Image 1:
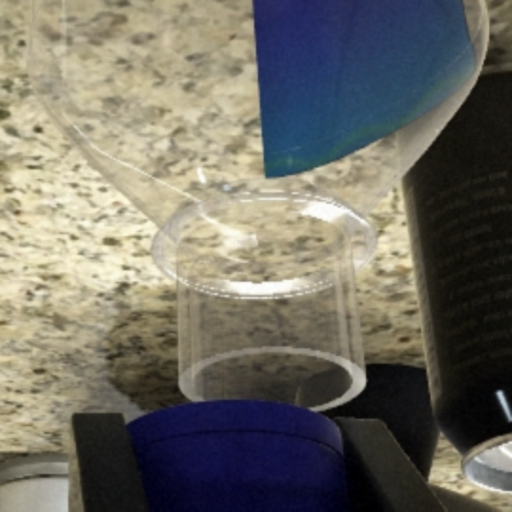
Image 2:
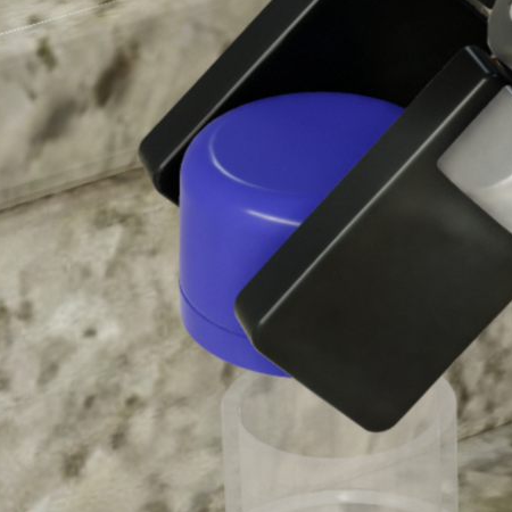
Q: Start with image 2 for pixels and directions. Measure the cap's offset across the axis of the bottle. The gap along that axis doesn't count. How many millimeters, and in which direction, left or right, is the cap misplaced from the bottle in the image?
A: 1.7 mm, left
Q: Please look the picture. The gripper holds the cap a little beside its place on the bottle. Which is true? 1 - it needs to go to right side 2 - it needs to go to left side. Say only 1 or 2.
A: 1
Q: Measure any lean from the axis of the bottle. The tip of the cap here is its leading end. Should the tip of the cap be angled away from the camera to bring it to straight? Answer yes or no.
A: no
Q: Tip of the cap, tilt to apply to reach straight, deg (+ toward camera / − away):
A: 1.6°
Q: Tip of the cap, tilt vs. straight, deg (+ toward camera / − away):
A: -1.6°
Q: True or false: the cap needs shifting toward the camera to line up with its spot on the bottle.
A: True
